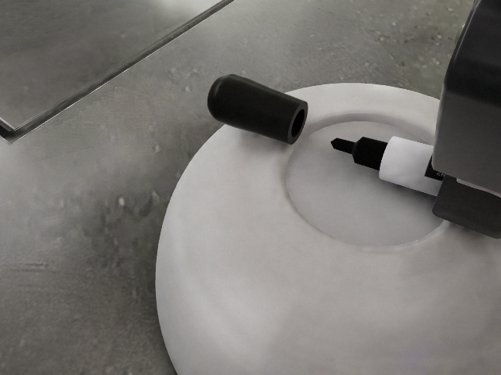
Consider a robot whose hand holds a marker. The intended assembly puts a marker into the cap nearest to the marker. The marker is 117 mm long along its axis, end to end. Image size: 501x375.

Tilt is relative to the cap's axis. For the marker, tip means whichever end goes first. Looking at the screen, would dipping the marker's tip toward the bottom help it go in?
No

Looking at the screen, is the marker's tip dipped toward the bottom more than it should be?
Yes

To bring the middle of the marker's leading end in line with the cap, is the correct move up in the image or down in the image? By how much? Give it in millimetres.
Up, 2 mm

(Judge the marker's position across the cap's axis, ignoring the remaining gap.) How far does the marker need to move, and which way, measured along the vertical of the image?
2 mm toward the top

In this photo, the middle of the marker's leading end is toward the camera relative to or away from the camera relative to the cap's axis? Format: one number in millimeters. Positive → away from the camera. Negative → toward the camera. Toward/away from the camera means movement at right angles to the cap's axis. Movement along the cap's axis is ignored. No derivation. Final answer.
4

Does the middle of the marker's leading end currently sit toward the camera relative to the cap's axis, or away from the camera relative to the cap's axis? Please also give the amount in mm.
Away, 4 mm

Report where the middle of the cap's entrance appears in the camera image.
[298, 123]

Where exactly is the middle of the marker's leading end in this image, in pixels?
[330, 141]

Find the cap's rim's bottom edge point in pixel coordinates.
[292, 137]

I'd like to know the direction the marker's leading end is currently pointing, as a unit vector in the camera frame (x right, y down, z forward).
[-0.85, -0.30, 0.43]

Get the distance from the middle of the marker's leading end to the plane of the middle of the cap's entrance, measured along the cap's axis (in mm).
13 mm

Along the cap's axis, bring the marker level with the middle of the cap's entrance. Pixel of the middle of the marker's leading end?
[298, 130]

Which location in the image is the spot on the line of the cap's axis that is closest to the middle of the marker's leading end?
[330, 134]

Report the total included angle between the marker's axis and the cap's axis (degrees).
6°
